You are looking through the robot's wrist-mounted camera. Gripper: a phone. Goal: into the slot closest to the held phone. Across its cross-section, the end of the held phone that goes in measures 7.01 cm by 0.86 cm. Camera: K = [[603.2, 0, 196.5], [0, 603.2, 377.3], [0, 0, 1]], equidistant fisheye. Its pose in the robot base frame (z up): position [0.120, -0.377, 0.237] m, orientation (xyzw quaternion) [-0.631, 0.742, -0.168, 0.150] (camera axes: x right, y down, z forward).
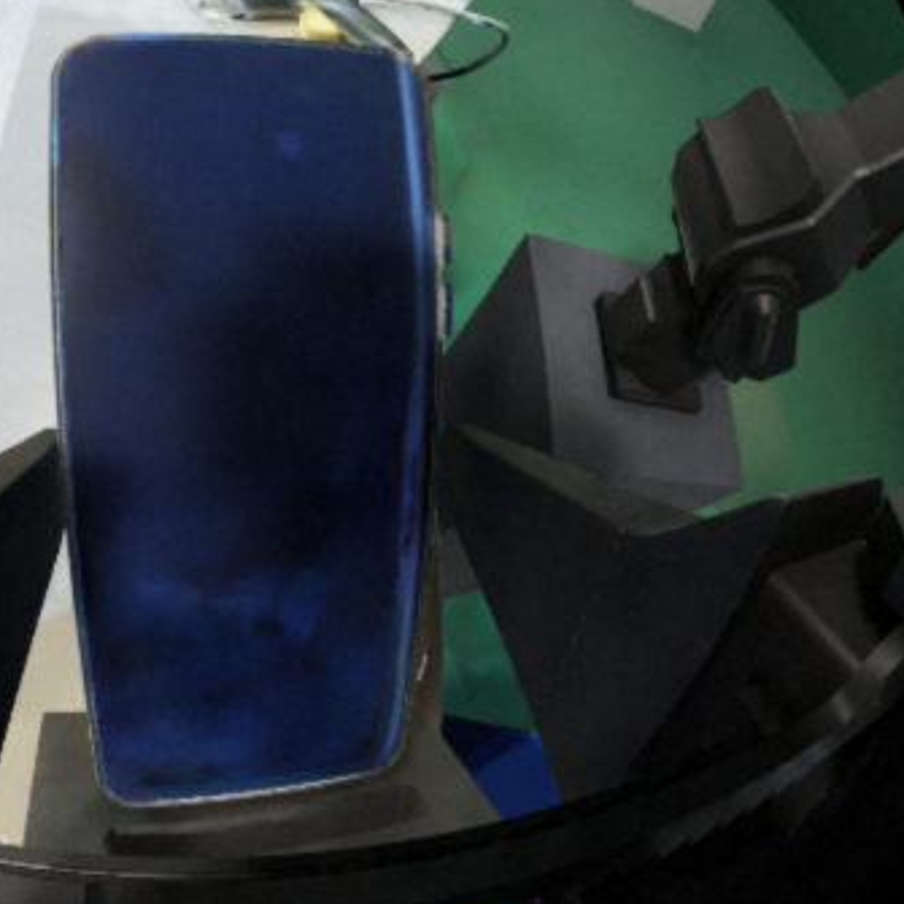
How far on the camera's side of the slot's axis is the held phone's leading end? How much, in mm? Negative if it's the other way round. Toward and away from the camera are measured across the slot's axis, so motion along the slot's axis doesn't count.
-10
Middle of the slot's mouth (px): (269, 830)
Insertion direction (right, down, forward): [0.04, 0.99, 0.12]
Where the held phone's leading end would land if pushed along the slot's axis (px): (254, 802)
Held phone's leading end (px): (254, 787)
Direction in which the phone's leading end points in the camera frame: [0.03, 0.99, 0.12]
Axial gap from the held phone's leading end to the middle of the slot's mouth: 5 mm

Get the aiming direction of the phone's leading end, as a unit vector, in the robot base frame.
[-0.83, 0.11, -0.54]

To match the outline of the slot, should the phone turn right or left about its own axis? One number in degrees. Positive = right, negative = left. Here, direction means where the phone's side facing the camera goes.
0.7
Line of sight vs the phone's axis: 44.2°

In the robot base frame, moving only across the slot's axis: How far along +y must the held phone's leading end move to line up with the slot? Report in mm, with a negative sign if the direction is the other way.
-2

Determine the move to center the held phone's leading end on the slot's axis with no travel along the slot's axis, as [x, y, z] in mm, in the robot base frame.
[-5.7, -2.0, 8.3]
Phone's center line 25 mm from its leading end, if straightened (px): (255, 709)
